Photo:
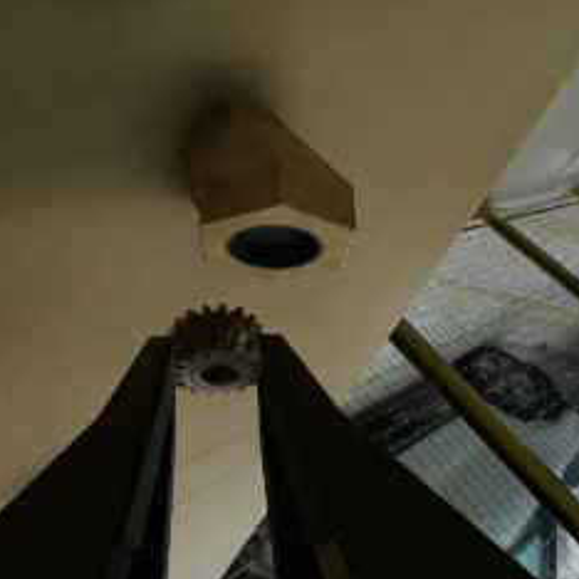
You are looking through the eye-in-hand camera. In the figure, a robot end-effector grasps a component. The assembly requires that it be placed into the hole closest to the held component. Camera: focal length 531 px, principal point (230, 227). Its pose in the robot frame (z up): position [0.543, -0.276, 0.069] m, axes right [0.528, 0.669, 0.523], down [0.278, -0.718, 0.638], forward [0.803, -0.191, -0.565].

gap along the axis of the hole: 21 mm

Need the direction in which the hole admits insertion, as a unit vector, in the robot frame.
[0.18, 0.57, -0.80]
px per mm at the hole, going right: 4.1
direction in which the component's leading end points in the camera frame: [-0.04, -0.71, 0.70]
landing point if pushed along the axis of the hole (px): (221, 248)
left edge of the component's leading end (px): (169, 332)

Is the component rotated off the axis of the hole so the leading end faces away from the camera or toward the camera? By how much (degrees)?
away, 16°

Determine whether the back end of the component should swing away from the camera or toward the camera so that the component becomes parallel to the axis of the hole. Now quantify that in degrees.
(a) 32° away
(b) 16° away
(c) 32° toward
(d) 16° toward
b
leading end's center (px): (215, 331)
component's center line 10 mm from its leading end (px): (216, 371)
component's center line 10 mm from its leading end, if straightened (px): (212, 376)
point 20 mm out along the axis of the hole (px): (273, 327)
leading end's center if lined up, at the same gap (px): (273, 333)
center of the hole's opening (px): (274, 248)
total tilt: 16°
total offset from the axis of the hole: 13 mm
